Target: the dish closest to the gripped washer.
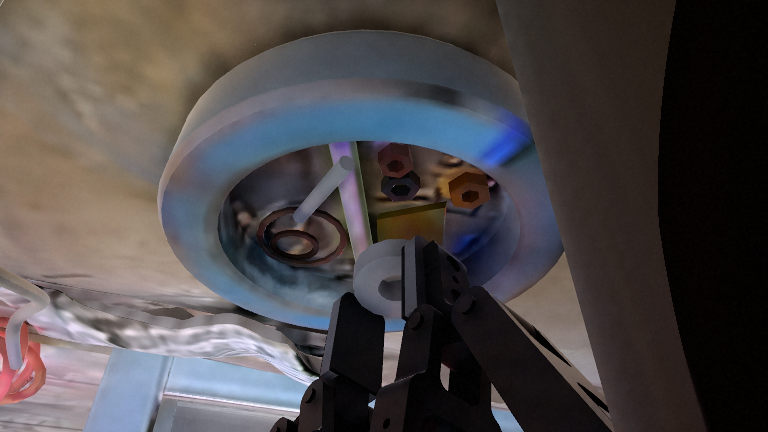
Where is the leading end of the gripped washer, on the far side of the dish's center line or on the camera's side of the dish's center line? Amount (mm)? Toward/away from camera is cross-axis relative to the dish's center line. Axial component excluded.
Camera's side, 0.2 mm
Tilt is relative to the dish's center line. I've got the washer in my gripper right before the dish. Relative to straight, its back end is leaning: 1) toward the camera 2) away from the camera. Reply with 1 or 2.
1
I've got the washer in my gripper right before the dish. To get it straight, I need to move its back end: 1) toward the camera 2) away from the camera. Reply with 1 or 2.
2
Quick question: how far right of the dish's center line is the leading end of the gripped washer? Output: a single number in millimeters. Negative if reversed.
10.0
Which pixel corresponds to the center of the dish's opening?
(371, 251)
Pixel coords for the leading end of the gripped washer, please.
(396, 271)
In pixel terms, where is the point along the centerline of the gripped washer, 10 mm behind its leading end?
(396, 289)
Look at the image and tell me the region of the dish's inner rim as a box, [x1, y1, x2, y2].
[217, 142, 524, 316]
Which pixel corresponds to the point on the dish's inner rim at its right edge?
(520, 251)
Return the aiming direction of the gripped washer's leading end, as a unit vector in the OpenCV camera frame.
[-0.01, -0.60, 0.80]
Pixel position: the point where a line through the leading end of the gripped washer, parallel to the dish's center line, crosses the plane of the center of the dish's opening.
(395, 251)
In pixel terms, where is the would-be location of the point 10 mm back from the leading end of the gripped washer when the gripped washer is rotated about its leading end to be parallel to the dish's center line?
(396, 293)
